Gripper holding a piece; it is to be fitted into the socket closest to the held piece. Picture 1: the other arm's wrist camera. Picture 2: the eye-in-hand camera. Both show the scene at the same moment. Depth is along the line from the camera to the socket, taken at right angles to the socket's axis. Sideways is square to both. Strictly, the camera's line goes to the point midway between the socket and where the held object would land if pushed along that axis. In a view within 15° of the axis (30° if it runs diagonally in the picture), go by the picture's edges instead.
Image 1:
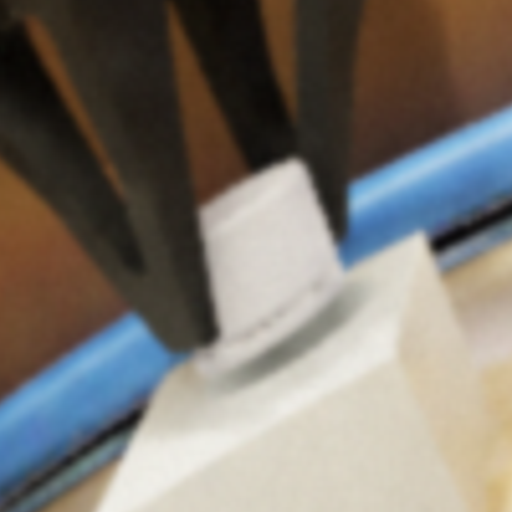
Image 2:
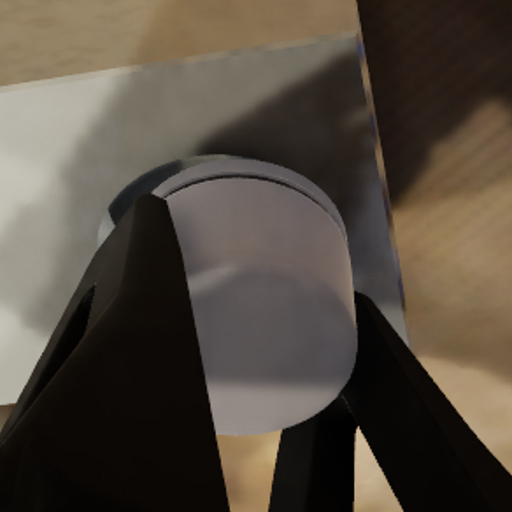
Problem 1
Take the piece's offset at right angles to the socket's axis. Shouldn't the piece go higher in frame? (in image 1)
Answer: Yes

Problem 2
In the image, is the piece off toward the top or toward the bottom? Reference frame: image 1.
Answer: Bottom

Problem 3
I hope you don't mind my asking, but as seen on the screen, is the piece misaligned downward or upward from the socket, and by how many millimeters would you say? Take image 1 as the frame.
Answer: Downward, 2.0 mm

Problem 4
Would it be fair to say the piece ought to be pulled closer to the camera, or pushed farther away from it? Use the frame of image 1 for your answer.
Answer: pulled

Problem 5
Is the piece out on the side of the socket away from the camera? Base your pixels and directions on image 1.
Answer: Yes
